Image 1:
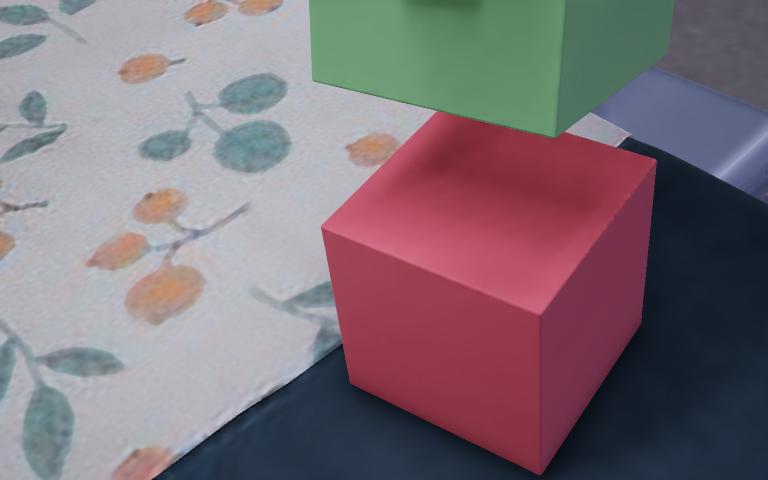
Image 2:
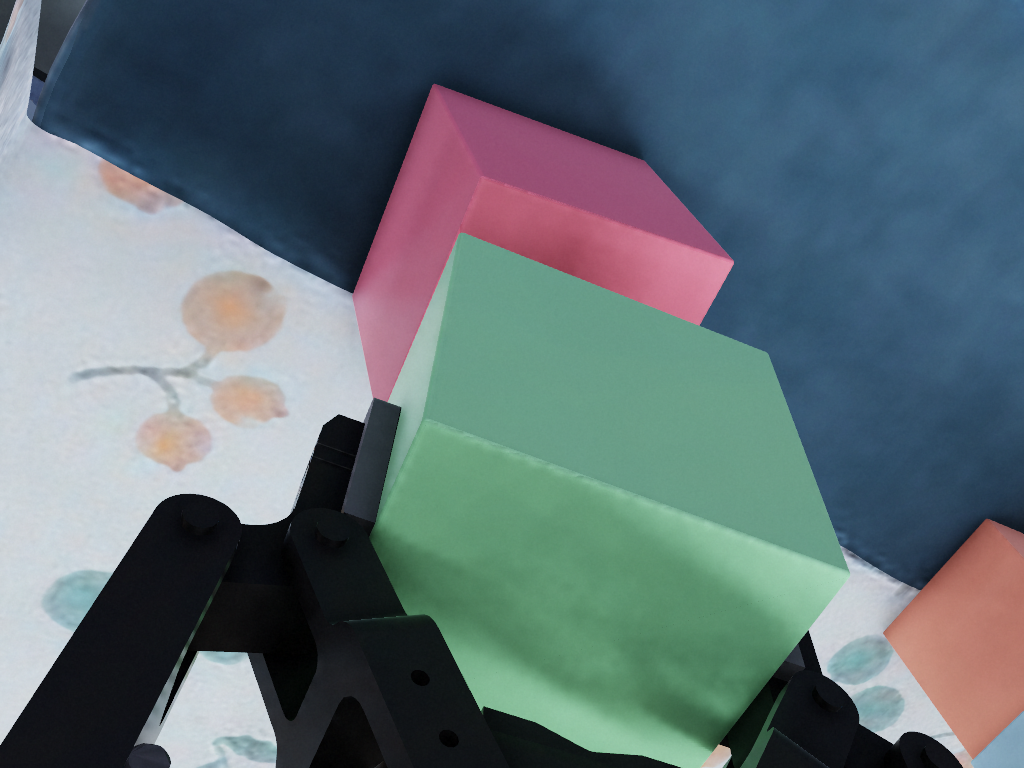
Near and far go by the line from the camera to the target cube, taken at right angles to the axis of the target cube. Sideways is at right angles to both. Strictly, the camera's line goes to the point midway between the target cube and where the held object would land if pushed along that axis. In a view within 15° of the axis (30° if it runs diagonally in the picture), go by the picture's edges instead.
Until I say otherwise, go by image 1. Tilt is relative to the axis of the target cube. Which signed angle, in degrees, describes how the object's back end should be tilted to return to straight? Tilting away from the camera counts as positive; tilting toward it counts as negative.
-14°

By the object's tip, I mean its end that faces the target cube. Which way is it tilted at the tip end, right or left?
left

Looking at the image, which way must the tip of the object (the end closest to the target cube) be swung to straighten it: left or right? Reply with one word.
right

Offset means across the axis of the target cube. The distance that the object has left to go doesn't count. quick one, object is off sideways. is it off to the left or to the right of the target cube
to the right

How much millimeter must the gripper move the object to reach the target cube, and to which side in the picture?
2.4 mm to the left

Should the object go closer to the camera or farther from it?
Closer
